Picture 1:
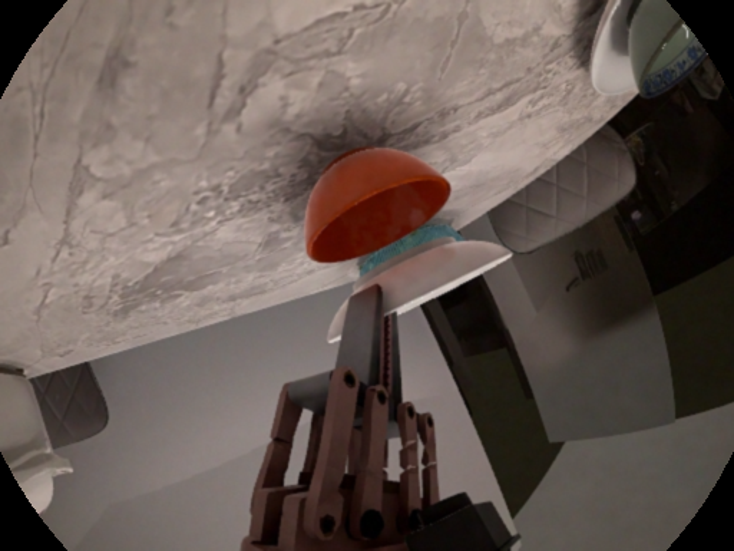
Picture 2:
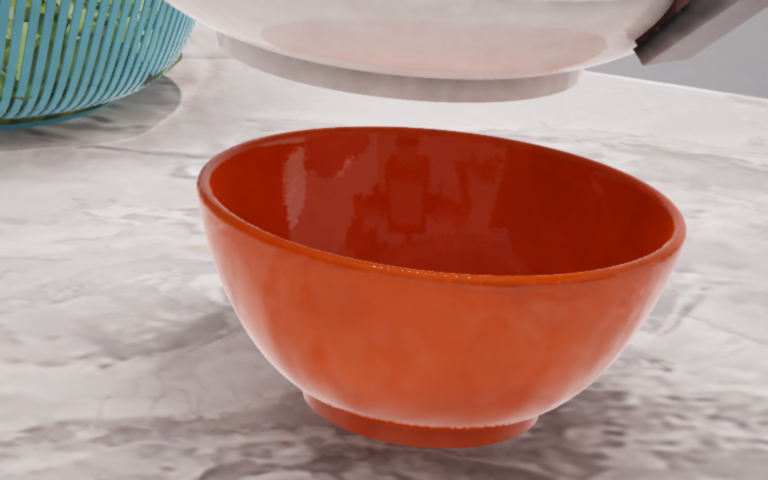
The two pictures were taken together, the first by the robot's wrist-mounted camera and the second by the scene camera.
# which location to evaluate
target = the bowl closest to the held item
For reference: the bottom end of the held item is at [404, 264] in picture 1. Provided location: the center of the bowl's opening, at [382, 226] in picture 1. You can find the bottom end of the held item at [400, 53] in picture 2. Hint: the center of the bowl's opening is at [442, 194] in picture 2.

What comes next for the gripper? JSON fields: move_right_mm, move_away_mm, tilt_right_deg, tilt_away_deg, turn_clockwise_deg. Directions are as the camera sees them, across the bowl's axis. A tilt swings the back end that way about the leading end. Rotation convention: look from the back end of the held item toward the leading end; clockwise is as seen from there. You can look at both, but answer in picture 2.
{"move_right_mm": 13.3, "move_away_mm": -17.1, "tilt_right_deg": 0, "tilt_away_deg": 0, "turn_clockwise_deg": 0}
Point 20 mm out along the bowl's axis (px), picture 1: [394, 250]
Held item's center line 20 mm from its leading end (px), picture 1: [415, 287]
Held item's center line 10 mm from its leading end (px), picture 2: [404, 12]
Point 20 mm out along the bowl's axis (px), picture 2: [450, 112]
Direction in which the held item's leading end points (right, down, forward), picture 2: [-0.10, 0.94, 0.32]
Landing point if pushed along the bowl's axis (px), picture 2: [389, 168]
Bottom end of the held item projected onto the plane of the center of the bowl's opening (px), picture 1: [388, 232]
